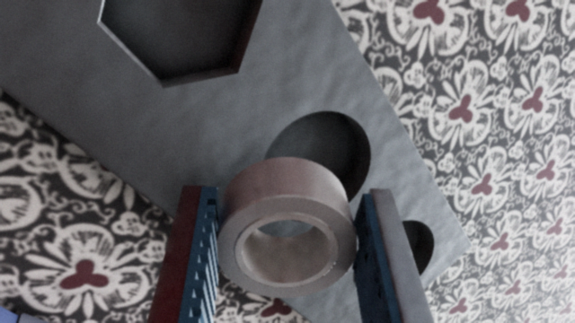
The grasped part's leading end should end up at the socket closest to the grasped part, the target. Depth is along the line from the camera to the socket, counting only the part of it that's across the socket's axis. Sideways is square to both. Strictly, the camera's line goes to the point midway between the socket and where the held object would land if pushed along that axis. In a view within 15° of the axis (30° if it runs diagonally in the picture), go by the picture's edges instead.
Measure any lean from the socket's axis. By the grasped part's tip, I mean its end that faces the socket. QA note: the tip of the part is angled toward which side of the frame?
Right

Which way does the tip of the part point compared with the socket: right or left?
Right

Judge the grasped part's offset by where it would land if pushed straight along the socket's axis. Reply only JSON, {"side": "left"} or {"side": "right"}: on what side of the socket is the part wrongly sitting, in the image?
{"side": "left"}

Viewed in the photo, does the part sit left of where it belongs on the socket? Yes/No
Yes

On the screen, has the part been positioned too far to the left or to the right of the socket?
It has been positioned too far to the left.
